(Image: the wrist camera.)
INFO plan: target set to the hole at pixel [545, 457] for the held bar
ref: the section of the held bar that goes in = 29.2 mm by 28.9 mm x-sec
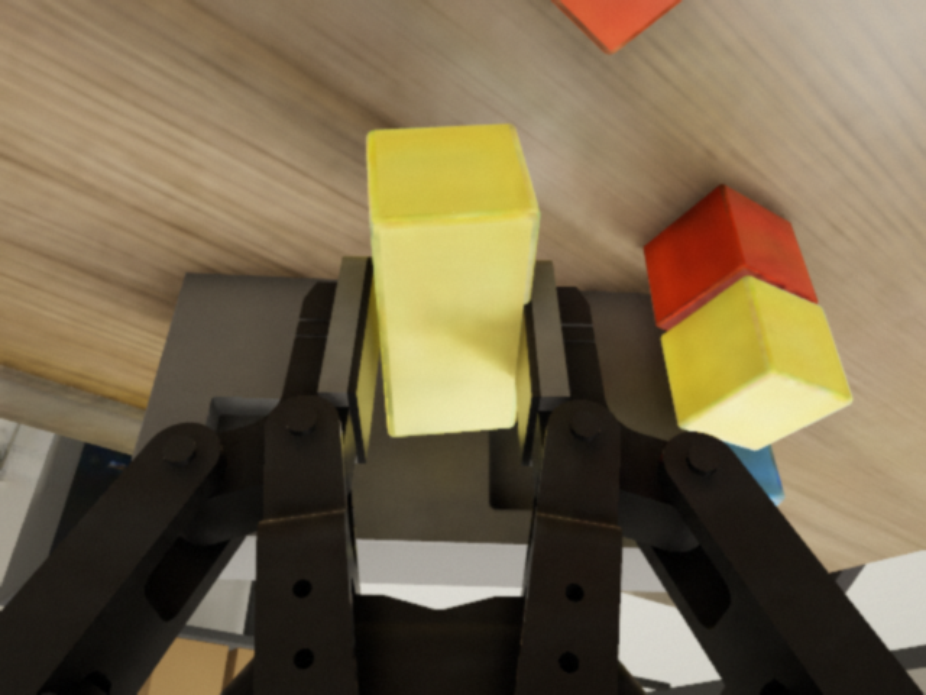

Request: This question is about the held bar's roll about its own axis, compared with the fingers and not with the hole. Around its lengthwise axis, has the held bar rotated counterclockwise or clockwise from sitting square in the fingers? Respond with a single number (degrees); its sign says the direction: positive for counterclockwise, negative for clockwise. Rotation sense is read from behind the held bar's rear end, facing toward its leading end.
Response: 6.9
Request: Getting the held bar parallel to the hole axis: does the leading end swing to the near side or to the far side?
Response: far side
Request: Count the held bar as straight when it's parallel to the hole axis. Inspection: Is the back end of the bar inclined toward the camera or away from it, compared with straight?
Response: The back end is inclined 7.9° away from the camera.
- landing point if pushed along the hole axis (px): (442, 438)
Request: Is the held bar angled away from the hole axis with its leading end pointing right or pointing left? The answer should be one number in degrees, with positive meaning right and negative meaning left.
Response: 3.6
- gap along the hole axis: 27.2 mm
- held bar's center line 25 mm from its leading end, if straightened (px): (450, 325)
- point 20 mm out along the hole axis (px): (557, 422)
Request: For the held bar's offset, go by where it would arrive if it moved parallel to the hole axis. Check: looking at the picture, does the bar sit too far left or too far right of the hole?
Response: Too far left
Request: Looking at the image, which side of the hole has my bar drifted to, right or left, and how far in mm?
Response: Left, 28.0 mm
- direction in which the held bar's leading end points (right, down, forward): [-0.02, 0.68, 0.73]
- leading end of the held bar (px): (446, 386)
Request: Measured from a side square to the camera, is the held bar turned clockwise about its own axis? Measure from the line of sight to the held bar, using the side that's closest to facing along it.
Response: no
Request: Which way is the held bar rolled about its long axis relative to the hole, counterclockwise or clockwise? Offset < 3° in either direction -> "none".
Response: counterclockwise
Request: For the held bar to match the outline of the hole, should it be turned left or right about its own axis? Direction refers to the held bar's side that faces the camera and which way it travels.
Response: left
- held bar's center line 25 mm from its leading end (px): (447, 312)
